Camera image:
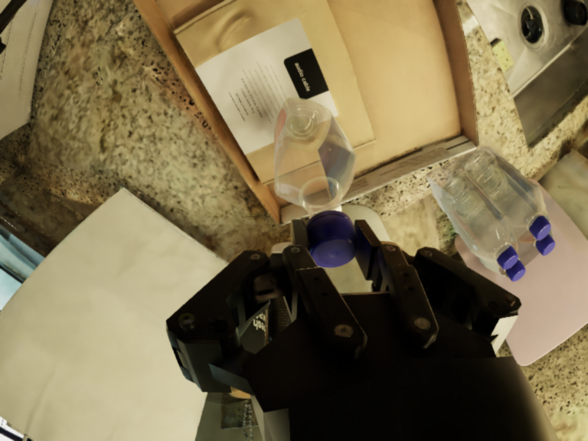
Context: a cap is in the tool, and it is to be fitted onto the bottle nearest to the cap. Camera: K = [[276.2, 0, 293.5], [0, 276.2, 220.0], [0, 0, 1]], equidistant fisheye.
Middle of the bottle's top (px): (325, 211)
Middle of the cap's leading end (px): (328, 227)
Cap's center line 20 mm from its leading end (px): (333, 252)
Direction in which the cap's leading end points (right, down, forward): [-0.05, -0.69, 0.72]
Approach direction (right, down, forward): [-0.06, -0.64, 0.77]
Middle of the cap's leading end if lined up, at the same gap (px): (328, 227)
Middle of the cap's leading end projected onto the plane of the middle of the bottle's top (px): (325, 212)

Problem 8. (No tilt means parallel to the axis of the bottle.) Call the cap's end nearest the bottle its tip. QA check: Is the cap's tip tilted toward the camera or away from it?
The tip is tilted 4° toward the camera.

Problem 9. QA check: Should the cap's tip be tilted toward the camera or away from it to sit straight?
The tip should be tilted 4° away from the camera.
